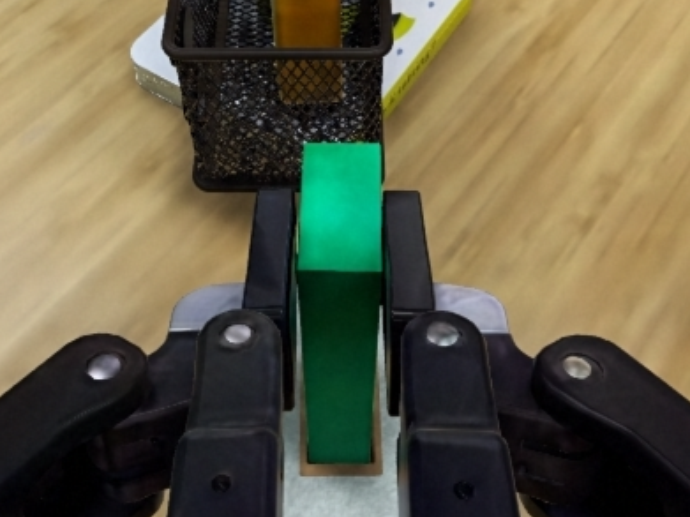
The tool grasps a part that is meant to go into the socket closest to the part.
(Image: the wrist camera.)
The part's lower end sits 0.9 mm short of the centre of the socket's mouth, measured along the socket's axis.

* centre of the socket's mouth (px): (340, 402)
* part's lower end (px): (340, 407)
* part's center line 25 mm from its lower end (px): (340, 362)
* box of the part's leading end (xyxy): [309, 354, 369, 465]
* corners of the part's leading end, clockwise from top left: (313, 354), (369, 355), (369, 465), (309, 463)
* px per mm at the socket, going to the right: 3.9
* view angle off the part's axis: 23 deg
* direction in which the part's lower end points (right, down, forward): [0.01, 0.67, 0.74]
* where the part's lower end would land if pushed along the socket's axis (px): (340, 408)

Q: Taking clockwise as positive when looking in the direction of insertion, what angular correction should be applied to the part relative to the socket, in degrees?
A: -2°

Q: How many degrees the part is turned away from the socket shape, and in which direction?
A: 2° clockwise

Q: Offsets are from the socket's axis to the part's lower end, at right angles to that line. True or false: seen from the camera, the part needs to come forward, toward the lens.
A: False

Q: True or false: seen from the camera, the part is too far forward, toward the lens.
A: True

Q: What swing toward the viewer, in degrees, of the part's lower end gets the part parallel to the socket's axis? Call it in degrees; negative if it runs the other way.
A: -1
